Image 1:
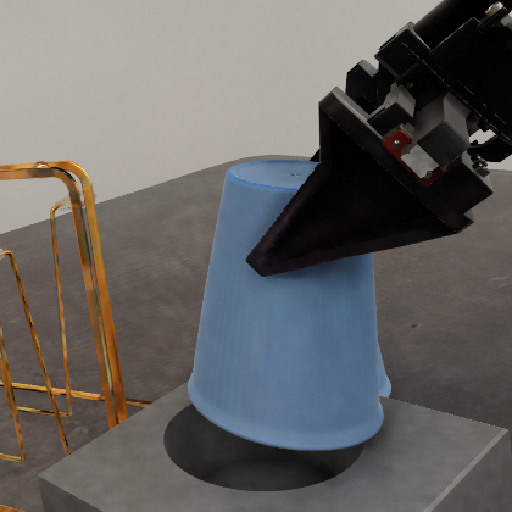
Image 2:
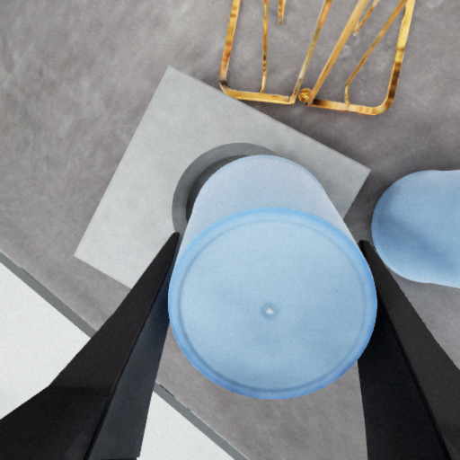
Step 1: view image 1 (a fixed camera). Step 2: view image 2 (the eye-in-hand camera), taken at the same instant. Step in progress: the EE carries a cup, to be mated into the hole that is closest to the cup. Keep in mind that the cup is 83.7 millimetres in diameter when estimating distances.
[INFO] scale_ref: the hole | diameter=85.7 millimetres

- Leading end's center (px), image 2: (260, 227)
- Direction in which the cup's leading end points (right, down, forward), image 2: [0.07, -0.22, 0.97]

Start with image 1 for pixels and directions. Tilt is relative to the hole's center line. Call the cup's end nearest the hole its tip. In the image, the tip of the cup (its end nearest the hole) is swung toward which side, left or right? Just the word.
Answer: left
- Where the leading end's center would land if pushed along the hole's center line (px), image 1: (284, 419)
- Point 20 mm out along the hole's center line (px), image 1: (253, 393)
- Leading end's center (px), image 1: (281, 399)

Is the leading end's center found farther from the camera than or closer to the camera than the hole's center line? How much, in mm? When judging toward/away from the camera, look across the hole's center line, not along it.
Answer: Farther, 12.2 mm

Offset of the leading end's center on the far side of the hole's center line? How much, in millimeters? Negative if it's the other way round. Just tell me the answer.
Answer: 12.2
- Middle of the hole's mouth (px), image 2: (238, 211)
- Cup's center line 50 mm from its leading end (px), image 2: (263, 251)
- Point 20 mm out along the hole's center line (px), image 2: (236, 211)

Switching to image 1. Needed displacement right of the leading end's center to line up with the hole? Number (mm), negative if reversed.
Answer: -11.7

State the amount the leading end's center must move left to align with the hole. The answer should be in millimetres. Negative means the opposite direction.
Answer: 11.7
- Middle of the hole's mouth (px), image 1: (259, 434)

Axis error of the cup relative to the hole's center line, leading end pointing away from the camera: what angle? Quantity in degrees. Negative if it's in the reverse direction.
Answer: 1
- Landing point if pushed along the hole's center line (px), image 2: (260, 226)
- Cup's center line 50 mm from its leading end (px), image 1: (287, 297)
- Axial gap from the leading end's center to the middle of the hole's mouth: 10.0 mm
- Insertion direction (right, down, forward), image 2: [0.09, -0.04, 1.00]

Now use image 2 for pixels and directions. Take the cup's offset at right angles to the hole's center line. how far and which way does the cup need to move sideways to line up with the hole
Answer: 14.0 mm left

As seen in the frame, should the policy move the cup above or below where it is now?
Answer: Above

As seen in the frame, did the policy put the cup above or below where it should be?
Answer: Below
